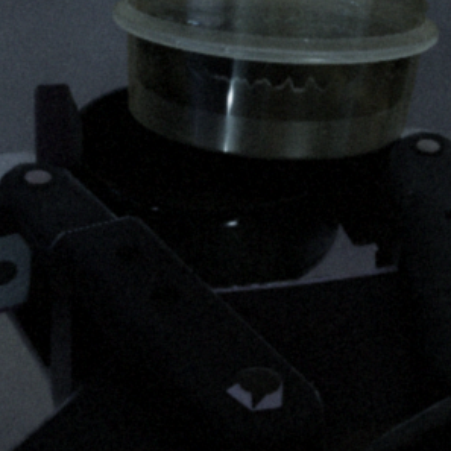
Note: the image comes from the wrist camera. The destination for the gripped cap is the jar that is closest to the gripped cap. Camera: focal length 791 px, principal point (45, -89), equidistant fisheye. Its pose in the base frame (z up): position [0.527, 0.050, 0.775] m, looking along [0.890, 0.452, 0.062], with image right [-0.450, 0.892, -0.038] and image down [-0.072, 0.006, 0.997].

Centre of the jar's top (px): (267, 110)
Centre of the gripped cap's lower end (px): (208, 133)
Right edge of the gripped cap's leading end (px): (351, 142)
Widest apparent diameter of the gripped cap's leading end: 288 px
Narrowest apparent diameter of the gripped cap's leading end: 135 px
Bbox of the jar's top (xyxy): [128, 74, 405, 160]
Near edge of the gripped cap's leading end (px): (195, 211)
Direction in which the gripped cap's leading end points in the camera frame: [-0.01, -0.98, -0.20]
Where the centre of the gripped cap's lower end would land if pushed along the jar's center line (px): (212, 90)

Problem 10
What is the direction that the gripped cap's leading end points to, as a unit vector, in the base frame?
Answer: [-0.11, -0.11, -0.99]

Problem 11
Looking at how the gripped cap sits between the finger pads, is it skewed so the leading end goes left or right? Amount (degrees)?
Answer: 0.0°

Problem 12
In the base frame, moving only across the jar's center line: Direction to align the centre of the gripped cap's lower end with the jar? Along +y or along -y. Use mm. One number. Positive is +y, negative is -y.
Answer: +0.7

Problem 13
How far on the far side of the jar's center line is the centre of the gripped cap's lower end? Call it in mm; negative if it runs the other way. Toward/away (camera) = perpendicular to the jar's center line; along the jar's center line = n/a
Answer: +10.3

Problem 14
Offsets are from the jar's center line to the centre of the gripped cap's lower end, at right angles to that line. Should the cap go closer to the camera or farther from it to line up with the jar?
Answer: Closer

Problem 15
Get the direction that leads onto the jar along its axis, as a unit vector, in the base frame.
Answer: [0.00, 0.00, -1.00]

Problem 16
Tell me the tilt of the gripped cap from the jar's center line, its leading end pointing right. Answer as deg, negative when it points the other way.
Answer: -0.4

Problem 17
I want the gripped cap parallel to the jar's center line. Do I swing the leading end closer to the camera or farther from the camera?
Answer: Farther
